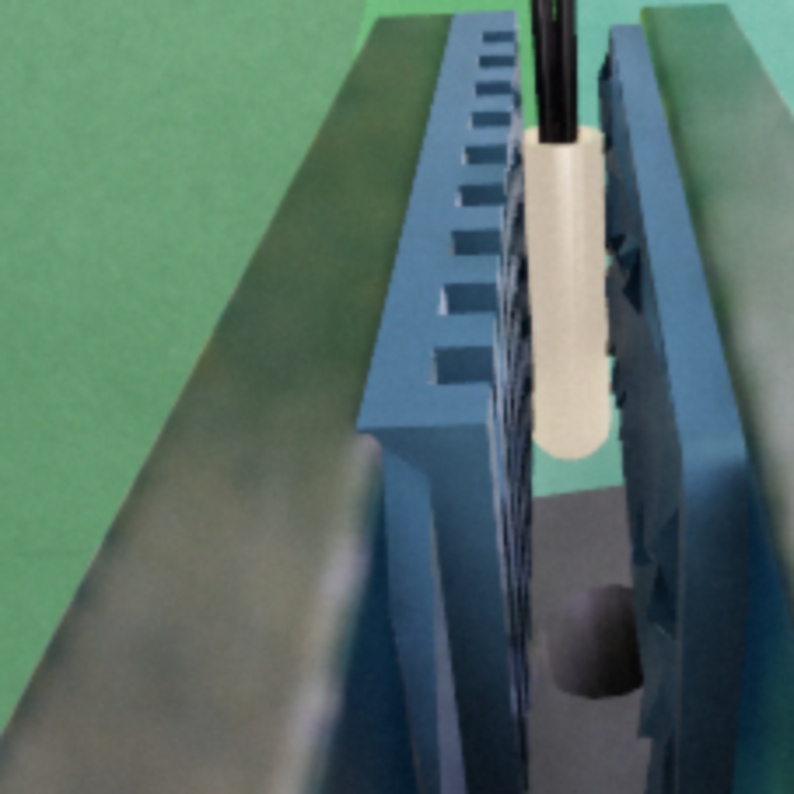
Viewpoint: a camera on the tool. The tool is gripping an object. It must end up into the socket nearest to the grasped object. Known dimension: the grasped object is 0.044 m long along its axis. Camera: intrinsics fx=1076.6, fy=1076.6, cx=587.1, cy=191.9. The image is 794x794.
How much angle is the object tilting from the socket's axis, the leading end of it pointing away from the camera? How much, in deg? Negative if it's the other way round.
-4
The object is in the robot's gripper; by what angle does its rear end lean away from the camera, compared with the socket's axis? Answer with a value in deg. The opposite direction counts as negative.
4
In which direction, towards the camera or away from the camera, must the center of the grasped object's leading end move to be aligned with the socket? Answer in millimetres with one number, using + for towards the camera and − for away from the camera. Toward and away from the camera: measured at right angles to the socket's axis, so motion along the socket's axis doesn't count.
-1
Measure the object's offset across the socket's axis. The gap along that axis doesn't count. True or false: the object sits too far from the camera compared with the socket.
False
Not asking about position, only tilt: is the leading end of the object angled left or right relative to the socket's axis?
Left
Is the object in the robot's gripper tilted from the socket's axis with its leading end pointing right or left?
Left
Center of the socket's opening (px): (605, 638)
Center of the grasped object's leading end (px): (570, 445)
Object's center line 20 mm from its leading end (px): (560, 179)
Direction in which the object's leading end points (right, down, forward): [0.03, 0.95, 0.30]
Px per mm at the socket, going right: 12.6
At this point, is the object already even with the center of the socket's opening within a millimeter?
No
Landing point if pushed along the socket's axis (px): (606, 647)
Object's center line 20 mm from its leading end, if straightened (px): (526, 190)
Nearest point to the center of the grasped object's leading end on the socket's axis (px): (570, 437)
